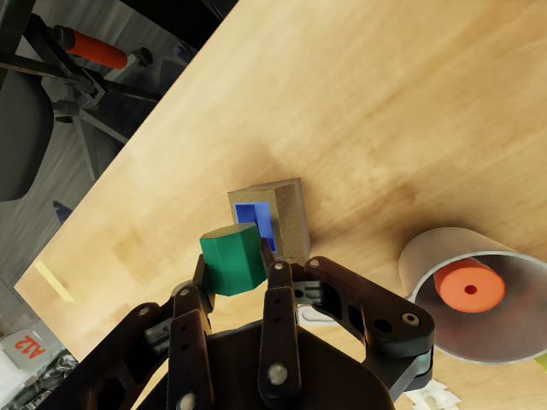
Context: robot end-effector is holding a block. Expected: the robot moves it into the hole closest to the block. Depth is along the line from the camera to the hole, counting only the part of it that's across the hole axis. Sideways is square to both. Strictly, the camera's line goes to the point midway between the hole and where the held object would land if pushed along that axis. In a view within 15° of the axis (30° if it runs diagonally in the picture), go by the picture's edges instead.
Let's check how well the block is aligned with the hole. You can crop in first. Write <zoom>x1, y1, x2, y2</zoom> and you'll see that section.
<zoom>170, 150, 310, 290</zoom>
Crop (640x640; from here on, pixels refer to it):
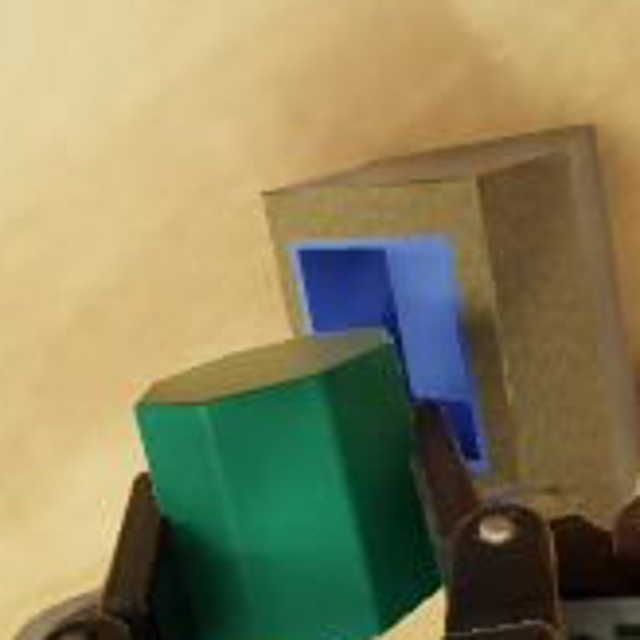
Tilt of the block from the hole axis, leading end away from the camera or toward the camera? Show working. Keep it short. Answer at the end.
Leading end at [377, 436]
30 mm back along its center line: [239, 512]
If it were straight, that would be at [228, 515]
The difference has a component of 10.5 px toward the camera
At about 3.48 px/mm, that's 10.5 / 3.48 = 3.0 mm
Its back end leans asin(3.0 / 30) = 6° that way, so its leading end points away from the camera
So: away
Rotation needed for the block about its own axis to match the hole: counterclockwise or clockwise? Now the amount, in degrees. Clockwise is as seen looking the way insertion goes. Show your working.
Across its leading end, its midline runs from [351, 328] to [402, 542]
Matched to the hole, that would run from [358, 328] to [395, 541]
So it's rolled about 5° counterclockwise
So: 5 deg clockwise
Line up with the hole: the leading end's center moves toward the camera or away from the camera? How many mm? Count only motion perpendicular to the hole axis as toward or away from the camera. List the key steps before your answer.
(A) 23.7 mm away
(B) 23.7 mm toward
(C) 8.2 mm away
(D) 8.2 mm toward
Leading end at [377, 436], hole at [383, 349]
Gap along the axis ≈ 15.9 mm
Pushed straight in, it lands at [441, 402]
Its miss has a component of 29.4 px toward the camera
Scale that way ≈ 3.58 px/mm
Offset = 29.4 / 3.58 = 8.2 mm
So: C
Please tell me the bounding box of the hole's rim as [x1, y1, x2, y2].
[296, 246, 480, 461]
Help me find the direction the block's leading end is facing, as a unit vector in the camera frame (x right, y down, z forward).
[0.58, -0.21, 0.79]
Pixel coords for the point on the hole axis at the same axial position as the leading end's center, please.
[318, 378]
